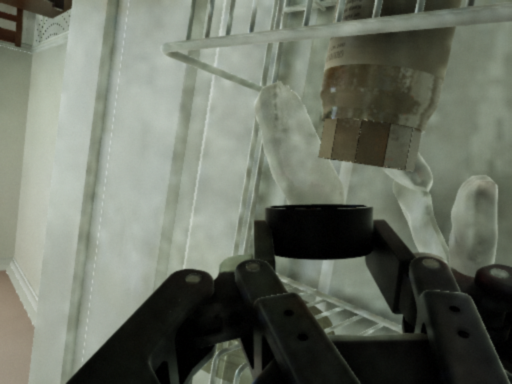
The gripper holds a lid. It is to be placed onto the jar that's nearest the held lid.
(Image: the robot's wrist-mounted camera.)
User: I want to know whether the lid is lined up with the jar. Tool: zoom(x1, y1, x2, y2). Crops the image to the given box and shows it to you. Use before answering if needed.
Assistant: zoom(210, 114, 480, 384)
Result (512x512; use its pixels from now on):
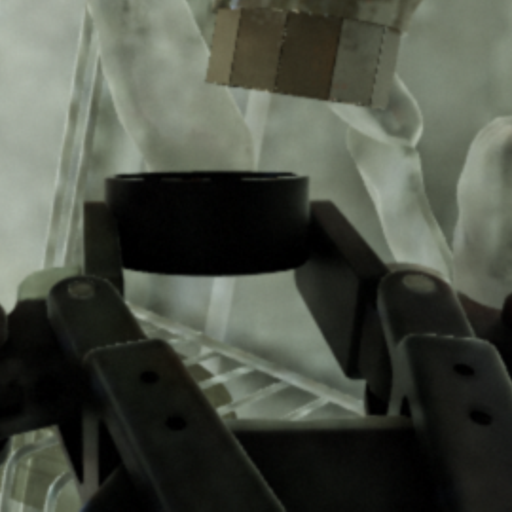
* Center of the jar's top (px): (292, 95)
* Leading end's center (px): (204, 175)
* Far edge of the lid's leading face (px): (210, 171)
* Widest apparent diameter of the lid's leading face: 205 px
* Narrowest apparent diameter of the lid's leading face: 9 px
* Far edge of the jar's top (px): (288, 95)
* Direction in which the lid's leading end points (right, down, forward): [-0.02, -1.00, -0.01]

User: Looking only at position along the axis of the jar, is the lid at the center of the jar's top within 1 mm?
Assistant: No
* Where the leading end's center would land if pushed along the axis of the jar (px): (220, 84)
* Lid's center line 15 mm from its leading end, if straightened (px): (192, 240)

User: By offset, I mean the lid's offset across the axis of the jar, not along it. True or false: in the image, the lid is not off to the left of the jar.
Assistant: False

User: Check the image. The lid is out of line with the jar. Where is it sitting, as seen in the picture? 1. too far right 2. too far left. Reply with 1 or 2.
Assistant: 2

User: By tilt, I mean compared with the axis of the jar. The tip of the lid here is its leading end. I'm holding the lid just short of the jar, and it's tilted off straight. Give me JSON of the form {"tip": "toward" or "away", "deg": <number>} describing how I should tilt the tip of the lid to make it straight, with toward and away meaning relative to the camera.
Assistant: {"tip": "toward", "deg": 3.6}
